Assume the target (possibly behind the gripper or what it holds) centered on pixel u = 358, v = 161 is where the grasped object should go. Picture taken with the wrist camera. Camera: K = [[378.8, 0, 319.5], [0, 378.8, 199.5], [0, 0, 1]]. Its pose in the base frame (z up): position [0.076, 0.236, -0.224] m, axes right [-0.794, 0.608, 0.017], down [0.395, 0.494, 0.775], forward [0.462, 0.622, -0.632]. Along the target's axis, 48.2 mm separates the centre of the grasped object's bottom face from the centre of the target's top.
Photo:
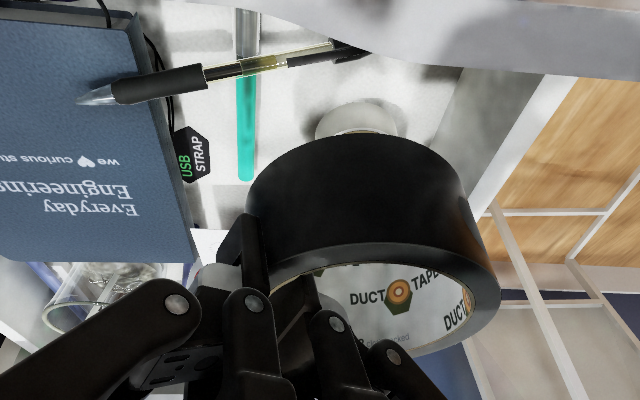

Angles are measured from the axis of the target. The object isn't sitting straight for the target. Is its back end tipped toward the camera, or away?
Toward

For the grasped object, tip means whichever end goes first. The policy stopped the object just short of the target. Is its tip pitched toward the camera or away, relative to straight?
Its tip is pitched away from the camera.

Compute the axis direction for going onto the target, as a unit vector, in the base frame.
[0.00, 0.00, -1.00]

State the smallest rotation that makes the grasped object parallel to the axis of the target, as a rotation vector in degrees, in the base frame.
[-1, 1, 0]

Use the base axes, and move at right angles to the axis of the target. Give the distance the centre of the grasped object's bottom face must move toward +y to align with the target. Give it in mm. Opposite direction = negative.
+15.1

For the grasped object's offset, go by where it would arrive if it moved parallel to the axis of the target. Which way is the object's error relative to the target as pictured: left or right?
Left

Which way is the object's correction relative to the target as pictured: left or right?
Right

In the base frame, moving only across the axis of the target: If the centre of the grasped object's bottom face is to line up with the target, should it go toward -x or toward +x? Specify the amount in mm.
+x, 2.4 mm

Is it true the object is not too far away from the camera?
Yes
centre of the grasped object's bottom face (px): (353, 216)
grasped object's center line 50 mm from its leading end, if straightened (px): (362, 324)
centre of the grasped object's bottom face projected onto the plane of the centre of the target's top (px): (346, 143)
